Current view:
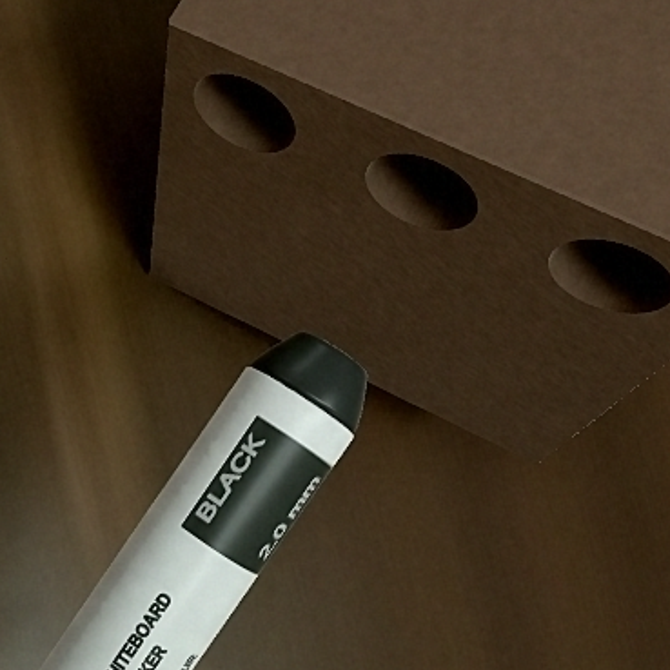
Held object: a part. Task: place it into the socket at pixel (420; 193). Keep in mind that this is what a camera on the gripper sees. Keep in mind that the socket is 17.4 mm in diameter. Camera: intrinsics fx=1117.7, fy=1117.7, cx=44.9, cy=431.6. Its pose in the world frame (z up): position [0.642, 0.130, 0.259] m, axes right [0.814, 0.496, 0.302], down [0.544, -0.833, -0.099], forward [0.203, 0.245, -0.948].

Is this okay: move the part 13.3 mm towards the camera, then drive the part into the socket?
Not yet. That move goes the wrong way. Tilt the part's tail end 7° right and 18° towards the camera, pivoting on its leading end. Shift the part 13.3 mm away from the camera. Then push it straight in.
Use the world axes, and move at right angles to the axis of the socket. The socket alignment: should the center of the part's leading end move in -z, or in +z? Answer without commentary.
-z
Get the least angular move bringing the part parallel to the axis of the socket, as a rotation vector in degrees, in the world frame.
[-19, 0, -1]
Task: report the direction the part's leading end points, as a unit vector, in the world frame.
[-0.02, 0.94, 0.33]
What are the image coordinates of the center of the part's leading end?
(334, 351)
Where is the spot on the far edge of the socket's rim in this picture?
(405, 221)
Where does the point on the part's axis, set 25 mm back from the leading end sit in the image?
(226, 508)
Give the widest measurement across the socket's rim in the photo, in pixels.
119
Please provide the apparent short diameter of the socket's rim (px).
67
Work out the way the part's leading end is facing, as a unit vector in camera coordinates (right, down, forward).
[0.55, -0.83, -0.08]
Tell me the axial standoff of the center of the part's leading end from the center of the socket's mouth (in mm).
35.3
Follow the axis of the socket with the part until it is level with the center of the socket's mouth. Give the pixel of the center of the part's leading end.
(444, 143)
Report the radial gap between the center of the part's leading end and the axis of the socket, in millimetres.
13.3
